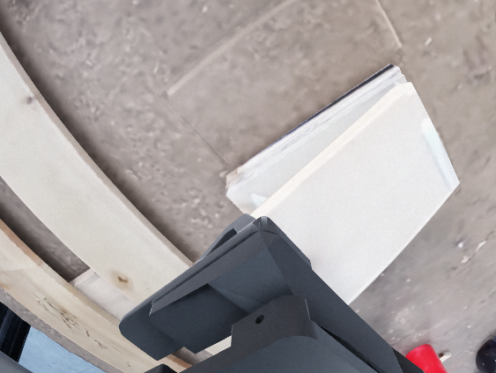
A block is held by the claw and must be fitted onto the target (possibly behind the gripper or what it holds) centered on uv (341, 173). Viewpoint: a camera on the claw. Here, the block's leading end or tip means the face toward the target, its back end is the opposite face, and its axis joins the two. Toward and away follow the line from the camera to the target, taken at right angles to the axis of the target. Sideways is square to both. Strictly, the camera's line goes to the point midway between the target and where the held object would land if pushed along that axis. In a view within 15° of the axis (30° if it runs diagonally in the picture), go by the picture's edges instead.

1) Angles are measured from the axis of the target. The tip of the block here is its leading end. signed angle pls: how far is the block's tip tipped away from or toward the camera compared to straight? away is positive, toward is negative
+12°
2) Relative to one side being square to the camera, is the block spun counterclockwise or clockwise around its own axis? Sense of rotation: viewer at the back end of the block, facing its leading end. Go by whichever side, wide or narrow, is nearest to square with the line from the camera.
Clockwise
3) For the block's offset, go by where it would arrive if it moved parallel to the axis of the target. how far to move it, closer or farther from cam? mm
farther, 15.1 mm
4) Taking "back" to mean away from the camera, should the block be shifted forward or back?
back
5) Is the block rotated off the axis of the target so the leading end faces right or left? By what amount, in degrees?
Left, 18°
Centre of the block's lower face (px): (340, 219)
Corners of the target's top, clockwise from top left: (225, 196), (405, 72), (438, 152), (285, 257)
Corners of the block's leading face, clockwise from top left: (188, 266), (396, 84), (447, 178), (280, 346)
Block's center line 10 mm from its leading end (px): (349, 223)
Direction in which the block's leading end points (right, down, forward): [-0.37, -0.08, 0.92]
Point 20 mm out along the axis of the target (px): (351, 186)
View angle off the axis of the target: 35°
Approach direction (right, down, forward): [-0.24, -0.42, 0.87]
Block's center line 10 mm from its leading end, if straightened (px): (346, 229)
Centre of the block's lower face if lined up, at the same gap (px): (375, 218)
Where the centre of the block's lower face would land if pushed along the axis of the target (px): (312, 171)
